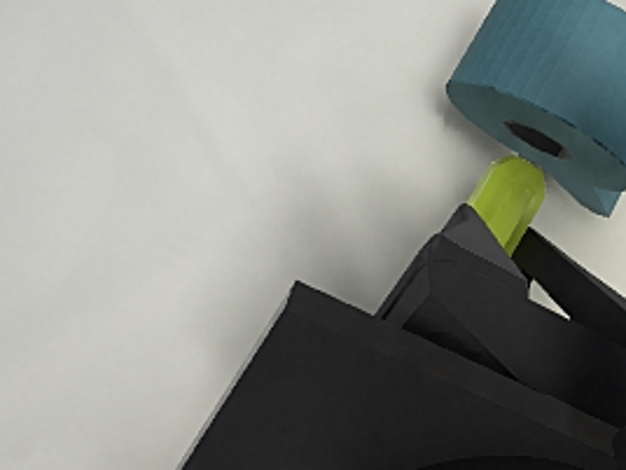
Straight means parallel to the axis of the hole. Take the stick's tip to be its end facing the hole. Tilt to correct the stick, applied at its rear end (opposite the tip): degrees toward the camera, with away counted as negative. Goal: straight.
14.2°

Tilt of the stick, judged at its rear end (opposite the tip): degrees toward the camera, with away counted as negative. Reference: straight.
-14.2°
